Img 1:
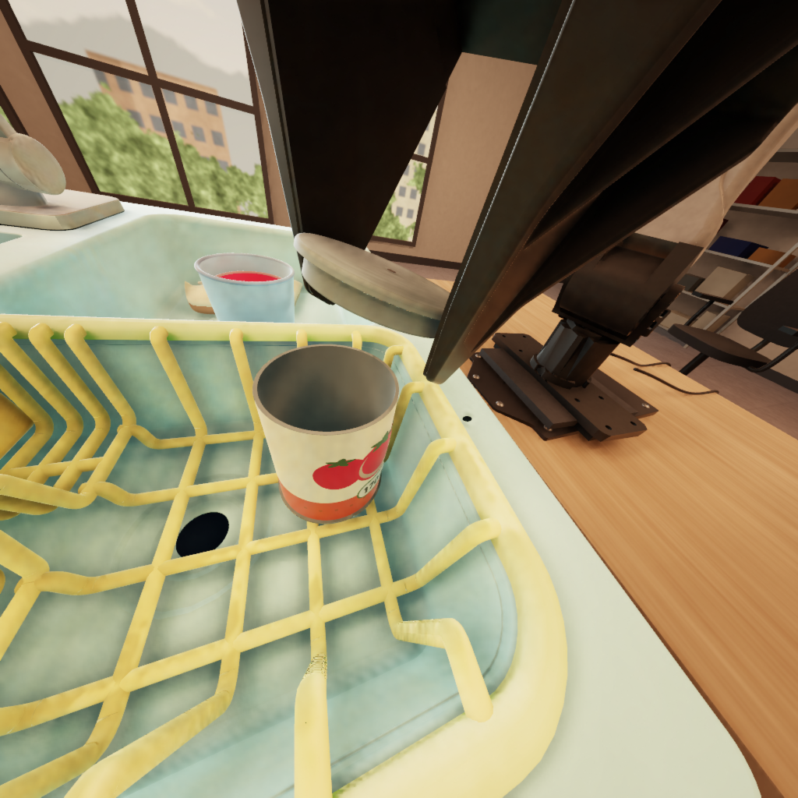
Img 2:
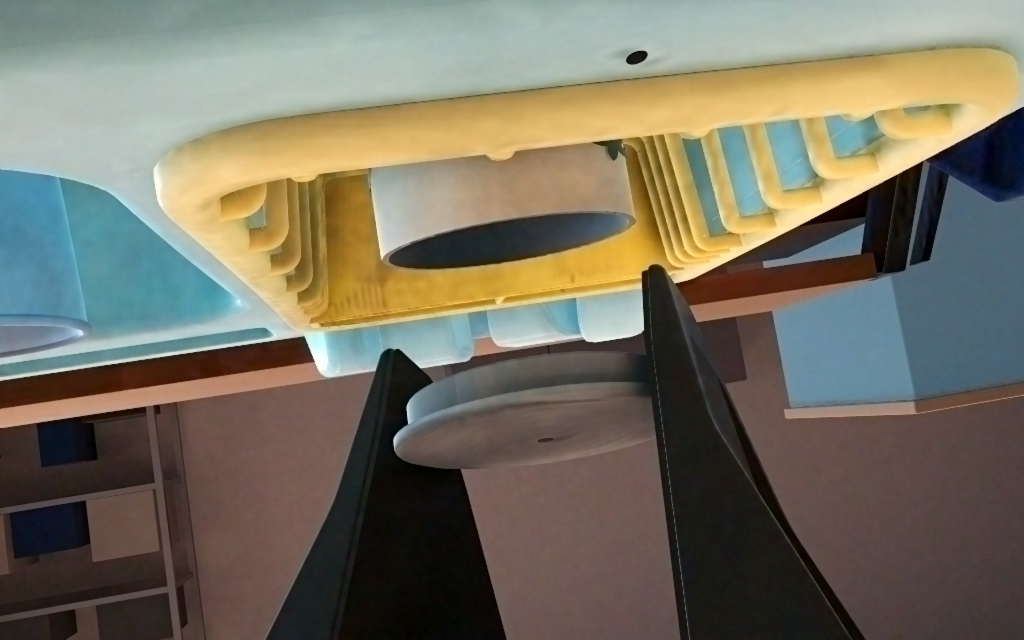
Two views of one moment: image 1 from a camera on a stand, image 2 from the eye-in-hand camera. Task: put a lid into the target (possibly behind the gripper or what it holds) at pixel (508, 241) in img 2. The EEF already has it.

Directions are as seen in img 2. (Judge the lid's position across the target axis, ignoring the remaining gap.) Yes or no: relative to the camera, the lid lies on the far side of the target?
No
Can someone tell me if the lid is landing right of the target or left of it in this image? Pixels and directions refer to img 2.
It's landing right of it.
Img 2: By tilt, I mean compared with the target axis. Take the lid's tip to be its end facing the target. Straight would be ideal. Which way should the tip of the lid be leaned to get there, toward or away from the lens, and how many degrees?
Toward the lens, 13.3°
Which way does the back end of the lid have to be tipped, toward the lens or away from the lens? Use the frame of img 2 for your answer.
Away from the lens
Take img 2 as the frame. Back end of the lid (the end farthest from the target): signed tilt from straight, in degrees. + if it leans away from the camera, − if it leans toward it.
-13.3°
